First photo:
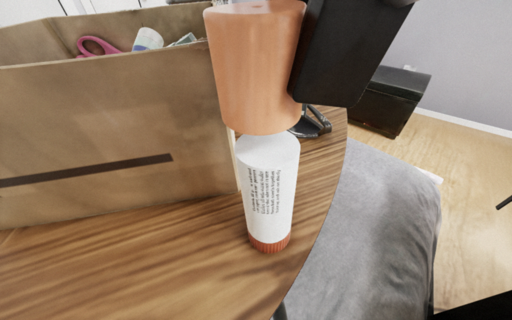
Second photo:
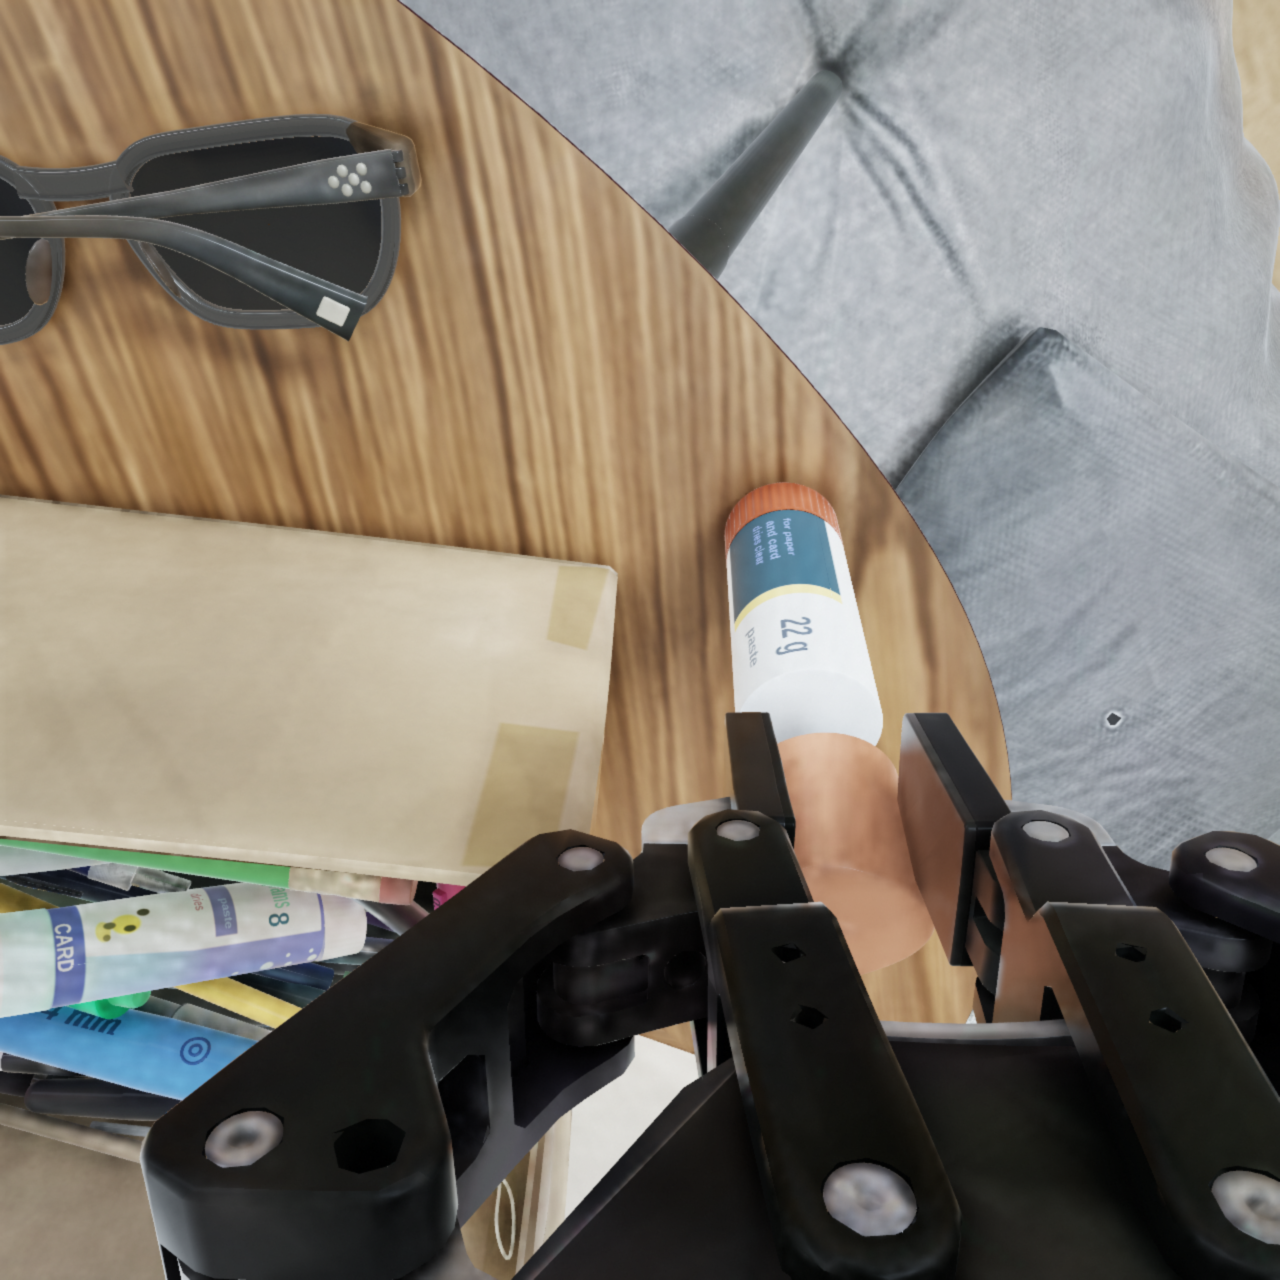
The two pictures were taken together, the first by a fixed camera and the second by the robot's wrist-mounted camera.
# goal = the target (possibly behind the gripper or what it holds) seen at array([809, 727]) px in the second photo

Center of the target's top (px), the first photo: (266, 145)
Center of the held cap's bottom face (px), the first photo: (261, 112)
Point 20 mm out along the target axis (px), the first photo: (265, 98)
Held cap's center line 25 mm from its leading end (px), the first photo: (258, 28)
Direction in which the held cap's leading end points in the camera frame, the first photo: [0.05, 0.72, 0.69]
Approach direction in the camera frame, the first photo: [0.06, 0.74, 0.67]
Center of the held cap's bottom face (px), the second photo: (818, 792)
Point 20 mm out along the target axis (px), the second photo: (820, 803)
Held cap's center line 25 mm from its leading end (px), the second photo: (837, 904)
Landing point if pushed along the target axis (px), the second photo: (810, 735)
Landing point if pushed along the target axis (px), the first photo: (262, 146)
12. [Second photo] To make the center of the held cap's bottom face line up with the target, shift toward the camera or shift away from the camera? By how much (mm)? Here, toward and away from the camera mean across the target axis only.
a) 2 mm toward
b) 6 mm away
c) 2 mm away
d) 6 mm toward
a
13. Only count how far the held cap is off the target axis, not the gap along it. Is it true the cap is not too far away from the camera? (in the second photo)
No
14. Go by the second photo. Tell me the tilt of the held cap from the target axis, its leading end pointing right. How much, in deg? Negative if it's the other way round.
-1
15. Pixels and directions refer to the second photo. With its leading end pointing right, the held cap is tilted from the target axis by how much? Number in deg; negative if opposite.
-1
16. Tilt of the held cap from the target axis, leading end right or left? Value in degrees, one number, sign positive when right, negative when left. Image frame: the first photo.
0
